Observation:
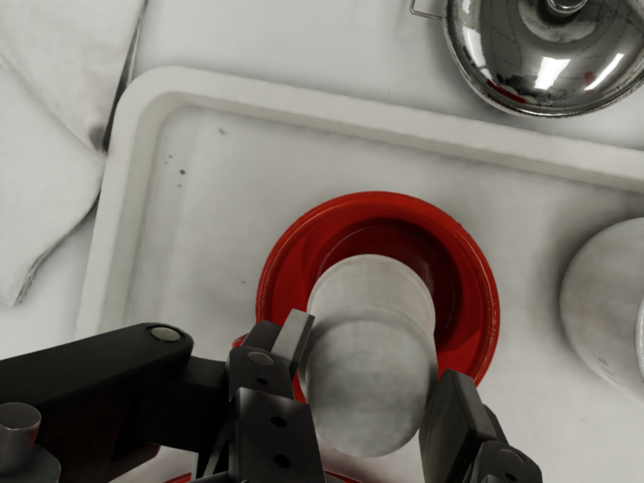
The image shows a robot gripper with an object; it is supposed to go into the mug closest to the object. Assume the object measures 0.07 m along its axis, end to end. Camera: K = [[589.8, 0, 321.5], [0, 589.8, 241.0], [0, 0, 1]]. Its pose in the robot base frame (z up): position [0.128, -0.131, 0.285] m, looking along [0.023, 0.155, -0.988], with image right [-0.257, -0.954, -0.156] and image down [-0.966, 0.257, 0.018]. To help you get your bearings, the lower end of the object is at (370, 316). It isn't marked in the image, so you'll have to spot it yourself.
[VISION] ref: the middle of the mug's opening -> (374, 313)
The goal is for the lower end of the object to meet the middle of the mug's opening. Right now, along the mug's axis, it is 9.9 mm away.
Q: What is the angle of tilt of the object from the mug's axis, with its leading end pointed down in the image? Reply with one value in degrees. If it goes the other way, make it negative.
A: -11

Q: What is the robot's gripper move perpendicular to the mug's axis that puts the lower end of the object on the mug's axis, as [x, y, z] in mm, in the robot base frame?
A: [-0.6, -0.5, 0.0]

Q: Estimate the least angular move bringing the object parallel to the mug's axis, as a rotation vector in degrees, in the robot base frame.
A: [0, 11, 0]

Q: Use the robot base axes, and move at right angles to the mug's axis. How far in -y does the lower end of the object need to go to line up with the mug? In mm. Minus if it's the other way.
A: 0

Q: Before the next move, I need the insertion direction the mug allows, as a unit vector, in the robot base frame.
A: [0.00, 0.00, -1.00]

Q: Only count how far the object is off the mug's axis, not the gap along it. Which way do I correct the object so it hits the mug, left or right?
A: right

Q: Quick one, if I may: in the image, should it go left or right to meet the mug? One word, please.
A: right

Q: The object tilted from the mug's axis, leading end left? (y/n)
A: Yes

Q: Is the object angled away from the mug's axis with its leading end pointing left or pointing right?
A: Left

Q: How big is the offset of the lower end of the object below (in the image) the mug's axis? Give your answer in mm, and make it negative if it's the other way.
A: 0

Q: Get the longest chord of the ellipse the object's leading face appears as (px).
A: 128 px

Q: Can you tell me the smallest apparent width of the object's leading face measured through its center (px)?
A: 121 px

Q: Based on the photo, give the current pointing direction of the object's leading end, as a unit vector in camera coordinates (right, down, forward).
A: [0.10, -0.20, 0.97]

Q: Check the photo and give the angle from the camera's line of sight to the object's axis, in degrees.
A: 19 deg

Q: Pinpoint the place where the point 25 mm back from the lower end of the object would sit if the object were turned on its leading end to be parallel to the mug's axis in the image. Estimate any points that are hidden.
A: (364, 327)

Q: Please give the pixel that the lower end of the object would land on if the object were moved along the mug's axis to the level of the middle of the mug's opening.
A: (372, 312)

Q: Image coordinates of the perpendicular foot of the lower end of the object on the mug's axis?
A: (372, 317)

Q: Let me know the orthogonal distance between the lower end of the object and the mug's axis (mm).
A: 1 mm
